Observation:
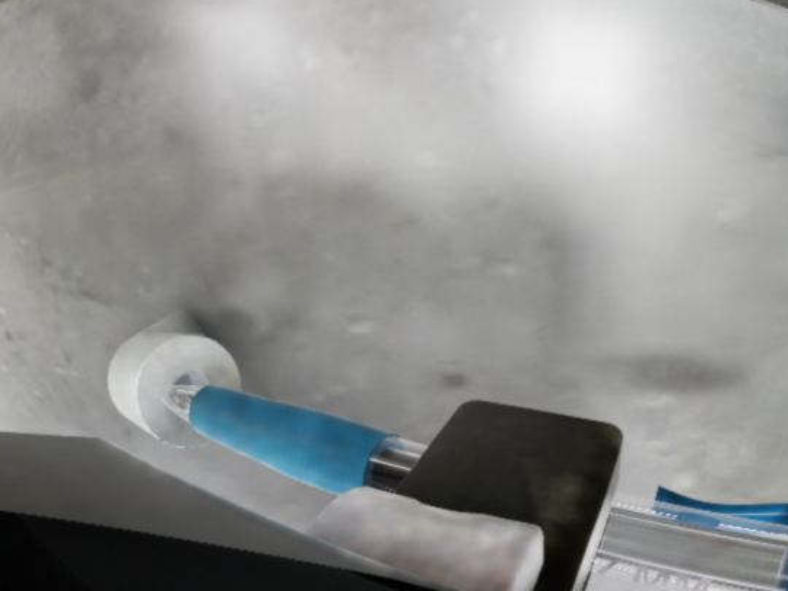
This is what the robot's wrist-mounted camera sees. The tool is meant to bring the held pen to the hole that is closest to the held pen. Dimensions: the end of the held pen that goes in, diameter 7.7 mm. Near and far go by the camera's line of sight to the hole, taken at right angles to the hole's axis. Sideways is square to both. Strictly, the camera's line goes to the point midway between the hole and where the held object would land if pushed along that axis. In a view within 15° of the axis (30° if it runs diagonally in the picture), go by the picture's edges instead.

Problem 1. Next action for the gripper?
Tilt the held pen's back end 17.1° closer to the camera, pivoting on its leading end. Move the held pen 2.1 mm up in the image and 6.0 mm farther from the camera. Then push it straight in.
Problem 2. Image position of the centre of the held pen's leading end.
(166, 393)
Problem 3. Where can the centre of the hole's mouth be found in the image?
(191, 392)
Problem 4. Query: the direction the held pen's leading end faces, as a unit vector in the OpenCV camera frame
[-0.76, -0.12, 0.64]
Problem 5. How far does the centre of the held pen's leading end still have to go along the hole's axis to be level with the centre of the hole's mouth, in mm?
2.0 mm
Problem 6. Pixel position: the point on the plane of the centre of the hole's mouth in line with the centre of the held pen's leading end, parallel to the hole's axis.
(163, 392)
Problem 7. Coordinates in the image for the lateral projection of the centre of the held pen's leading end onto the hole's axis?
(194, 393)
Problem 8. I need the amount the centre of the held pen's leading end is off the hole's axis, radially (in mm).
6.4 mm
